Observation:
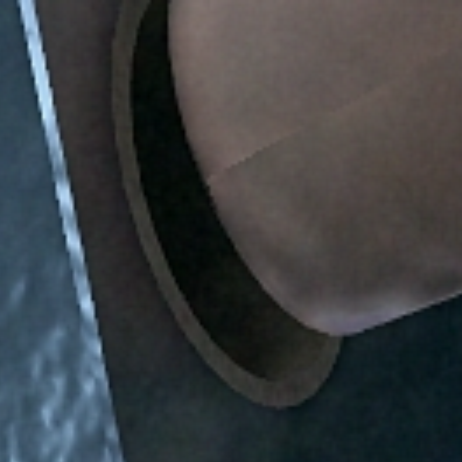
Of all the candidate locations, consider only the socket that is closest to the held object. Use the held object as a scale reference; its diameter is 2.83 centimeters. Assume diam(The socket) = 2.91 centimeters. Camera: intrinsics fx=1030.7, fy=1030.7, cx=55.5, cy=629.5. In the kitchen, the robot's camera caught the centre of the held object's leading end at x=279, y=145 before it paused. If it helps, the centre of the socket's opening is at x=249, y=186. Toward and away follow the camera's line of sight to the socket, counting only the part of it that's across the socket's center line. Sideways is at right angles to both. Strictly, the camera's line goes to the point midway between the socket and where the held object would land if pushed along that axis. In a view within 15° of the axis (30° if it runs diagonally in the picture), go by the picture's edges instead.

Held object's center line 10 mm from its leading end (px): x=415, y=73
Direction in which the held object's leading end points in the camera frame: [-0.73, 0.15, 0.66]
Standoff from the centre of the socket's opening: 3.5 mm
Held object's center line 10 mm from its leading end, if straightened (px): x=417, y=87
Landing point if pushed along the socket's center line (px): x=236, y=163
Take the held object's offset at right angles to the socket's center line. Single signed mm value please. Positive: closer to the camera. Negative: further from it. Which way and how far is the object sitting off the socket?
0.9
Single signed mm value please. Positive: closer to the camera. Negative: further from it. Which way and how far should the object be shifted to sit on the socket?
-0.9
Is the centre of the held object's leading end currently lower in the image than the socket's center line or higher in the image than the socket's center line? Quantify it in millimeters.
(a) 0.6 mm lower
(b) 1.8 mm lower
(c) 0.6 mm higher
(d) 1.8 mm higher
d
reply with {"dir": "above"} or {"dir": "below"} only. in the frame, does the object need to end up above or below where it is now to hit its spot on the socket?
{"dir": "below"}
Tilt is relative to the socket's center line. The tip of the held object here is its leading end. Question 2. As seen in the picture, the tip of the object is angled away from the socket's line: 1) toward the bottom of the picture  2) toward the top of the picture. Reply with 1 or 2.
1
